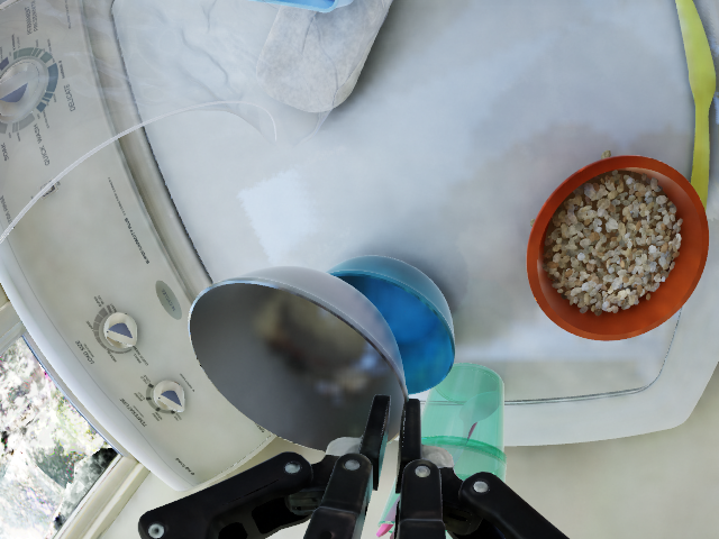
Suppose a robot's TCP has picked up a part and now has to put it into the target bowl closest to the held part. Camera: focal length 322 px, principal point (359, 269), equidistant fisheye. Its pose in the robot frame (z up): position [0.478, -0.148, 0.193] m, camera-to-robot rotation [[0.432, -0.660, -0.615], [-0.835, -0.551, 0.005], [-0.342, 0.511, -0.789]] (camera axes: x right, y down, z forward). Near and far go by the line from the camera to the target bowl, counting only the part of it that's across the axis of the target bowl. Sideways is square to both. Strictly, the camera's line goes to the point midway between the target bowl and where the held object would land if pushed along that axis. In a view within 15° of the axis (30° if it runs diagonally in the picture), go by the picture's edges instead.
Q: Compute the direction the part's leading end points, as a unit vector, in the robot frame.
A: [-0.10, 0.01, -0.99]
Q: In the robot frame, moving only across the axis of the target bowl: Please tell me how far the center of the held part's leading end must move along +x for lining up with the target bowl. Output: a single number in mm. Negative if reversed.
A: -9
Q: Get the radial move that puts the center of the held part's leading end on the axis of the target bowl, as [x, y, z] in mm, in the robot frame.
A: [-9.1, -33.1, 0.0]
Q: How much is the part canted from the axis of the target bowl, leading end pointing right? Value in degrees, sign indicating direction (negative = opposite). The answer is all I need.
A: -1
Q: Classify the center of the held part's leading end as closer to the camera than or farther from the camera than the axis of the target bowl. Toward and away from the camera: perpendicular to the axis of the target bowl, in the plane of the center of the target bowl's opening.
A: Closer
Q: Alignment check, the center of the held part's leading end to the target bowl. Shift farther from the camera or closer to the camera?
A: Farther
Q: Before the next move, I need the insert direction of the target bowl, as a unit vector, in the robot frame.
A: [0.00, 0.00, -1.00]
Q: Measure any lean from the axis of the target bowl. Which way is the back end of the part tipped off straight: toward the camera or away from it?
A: The back end is tipped toward the camera.
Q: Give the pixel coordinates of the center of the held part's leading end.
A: (322, 325)
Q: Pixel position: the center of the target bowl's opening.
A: (370, 343)
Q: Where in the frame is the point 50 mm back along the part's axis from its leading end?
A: (284, 384)
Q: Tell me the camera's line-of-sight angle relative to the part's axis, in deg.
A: 44°
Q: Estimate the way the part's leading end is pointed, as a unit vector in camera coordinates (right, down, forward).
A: [0.28, -0.45, 0.85]
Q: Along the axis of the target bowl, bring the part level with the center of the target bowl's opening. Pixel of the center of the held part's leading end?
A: (333, 308)
